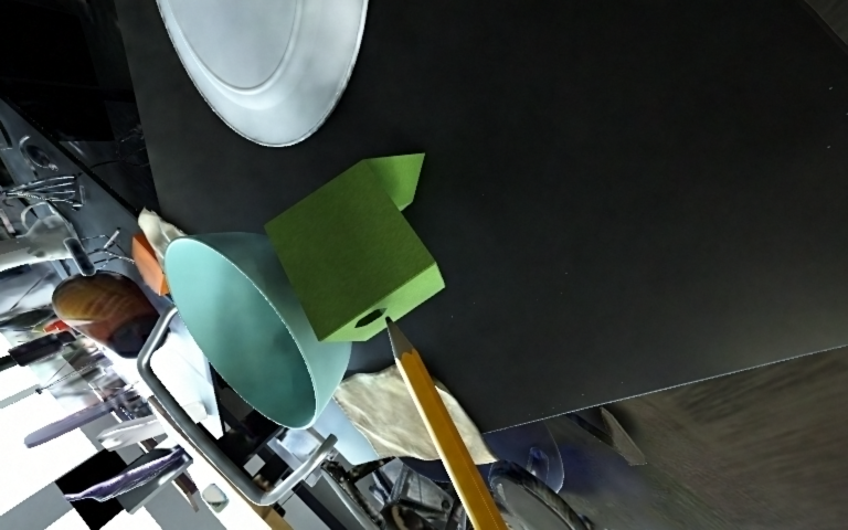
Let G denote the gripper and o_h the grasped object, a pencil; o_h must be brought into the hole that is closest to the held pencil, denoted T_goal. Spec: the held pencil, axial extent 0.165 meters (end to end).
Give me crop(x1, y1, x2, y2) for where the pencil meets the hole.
crop(300, 240, 460, 400)
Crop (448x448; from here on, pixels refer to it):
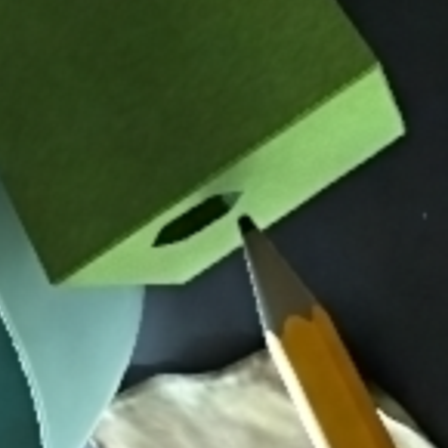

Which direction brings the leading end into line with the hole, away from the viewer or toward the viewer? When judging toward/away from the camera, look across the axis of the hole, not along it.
Away

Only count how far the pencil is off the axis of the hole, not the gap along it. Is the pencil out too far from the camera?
No

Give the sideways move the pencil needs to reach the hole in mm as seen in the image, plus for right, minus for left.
-5 mm

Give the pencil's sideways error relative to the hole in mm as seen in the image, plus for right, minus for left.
+5 mm

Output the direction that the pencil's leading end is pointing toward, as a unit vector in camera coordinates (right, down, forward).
[-0.48, -0.81, 0.34]

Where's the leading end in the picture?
(241, 216)

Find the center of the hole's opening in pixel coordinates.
(198, 219)

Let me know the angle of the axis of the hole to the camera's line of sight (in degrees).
76 degrees

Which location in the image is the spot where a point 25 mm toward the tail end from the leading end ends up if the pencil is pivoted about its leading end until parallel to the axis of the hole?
(350, 400)

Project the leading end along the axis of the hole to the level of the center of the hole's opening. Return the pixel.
(224, 187)

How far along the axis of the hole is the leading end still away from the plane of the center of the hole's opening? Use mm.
4 mm

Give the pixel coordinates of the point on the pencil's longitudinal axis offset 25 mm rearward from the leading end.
(337, 409)

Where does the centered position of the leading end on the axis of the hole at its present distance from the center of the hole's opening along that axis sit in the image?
(213, 246)

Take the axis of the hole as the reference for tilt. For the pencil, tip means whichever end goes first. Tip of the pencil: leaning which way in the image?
Right

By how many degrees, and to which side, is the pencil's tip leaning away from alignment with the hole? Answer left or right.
4 degrees, right
